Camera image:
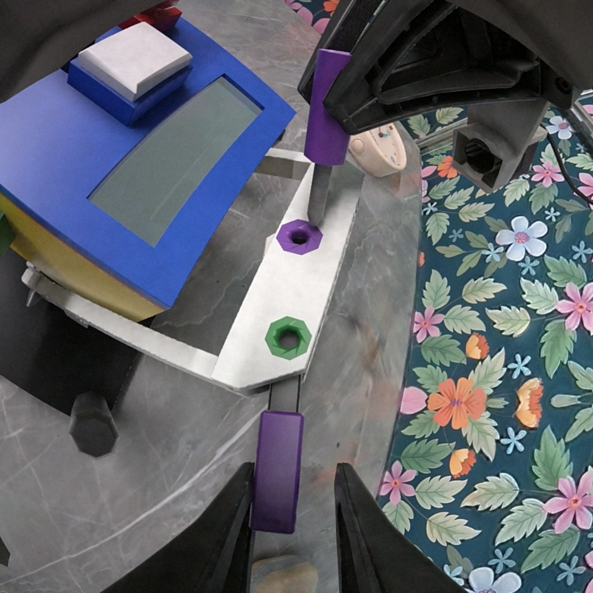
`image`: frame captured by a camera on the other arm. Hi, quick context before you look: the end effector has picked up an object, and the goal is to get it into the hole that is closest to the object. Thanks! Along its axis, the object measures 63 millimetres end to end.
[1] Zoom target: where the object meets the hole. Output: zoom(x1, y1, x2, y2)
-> zoom(260, 150, 360, 250)
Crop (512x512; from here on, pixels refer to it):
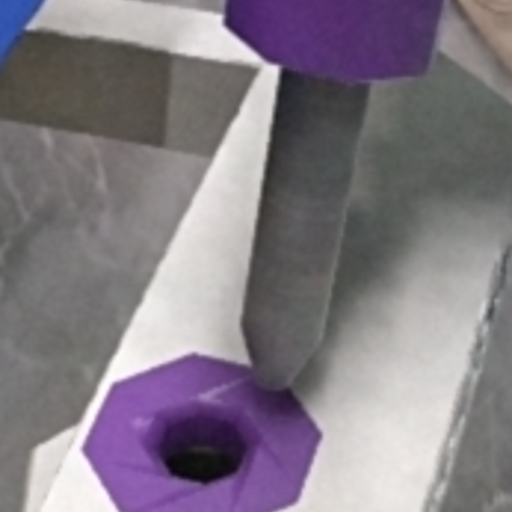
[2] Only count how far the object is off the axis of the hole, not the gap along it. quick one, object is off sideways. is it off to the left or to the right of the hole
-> to the right
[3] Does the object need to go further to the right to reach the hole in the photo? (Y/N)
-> N
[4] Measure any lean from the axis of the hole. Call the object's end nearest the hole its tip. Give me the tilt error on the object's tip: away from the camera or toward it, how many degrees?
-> Toward the camera, 11°
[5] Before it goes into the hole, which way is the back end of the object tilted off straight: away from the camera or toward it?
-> The back end is tilted 11° away from the camera.
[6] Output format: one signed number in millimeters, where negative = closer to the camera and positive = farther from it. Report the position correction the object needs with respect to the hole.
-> -2
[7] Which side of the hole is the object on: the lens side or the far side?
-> the far side
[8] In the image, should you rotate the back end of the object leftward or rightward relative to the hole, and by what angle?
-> Leftward, 6°
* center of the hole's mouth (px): (202, 440)
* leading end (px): (271, 382)
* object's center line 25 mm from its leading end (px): (324, 81)
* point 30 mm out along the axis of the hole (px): (198, 127)
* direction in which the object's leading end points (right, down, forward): [-0.10, 0.62, 0.77]
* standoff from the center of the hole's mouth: 4 mm
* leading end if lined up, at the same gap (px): (201, 405)
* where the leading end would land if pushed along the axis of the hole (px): (270, 418)
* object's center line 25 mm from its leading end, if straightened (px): (282, 117)
